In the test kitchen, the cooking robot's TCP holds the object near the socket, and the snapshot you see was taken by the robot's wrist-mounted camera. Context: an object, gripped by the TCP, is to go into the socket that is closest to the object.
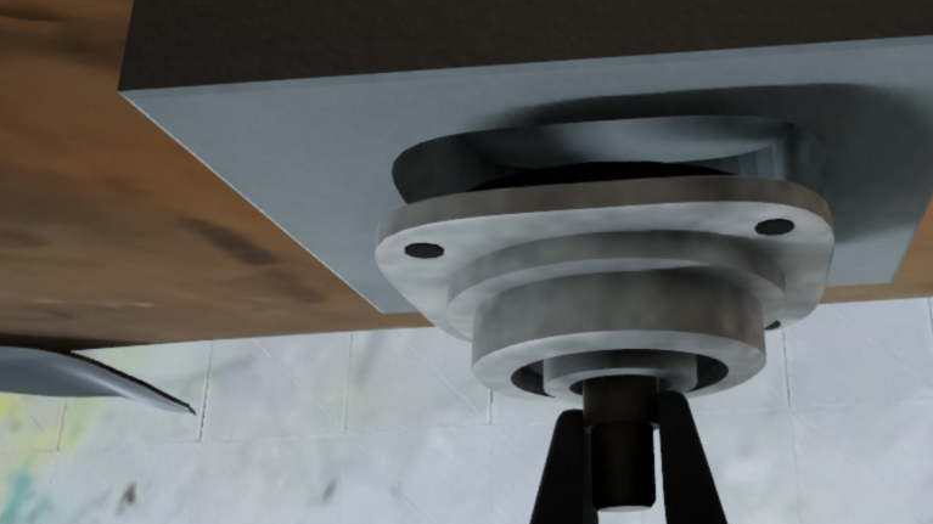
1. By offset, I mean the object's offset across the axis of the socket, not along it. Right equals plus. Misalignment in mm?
-0.7 mm
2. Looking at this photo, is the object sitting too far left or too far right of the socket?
It's sitting too far left.
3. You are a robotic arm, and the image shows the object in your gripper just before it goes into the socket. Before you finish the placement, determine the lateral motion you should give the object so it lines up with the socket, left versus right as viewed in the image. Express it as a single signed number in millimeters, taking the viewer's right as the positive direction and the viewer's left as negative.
+0.7 mm
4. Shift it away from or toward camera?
Away
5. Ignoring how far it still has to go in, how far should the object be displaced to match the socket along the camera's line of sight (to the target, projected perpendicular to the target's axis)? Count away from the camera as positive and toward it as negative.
+7.6 mm
